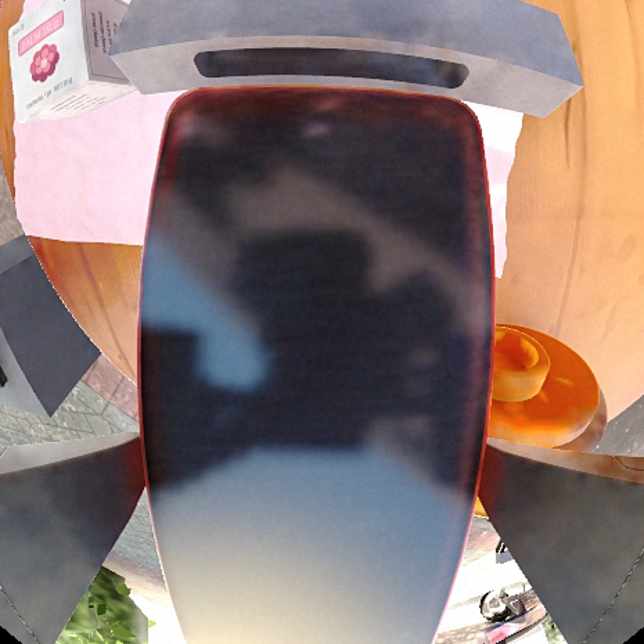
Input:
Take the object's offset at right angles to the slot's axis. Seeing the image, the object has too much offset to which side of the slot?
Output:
The left
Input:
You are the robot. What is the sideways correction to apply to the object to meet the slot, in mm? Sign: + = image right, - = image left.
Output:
+1.5 mm
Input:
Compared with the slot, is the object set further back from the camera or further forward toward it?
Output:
Further forward
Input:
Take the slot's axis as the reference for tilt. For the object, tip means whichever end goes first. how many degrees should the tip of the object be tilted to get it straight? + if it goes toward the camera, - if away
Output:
+3°
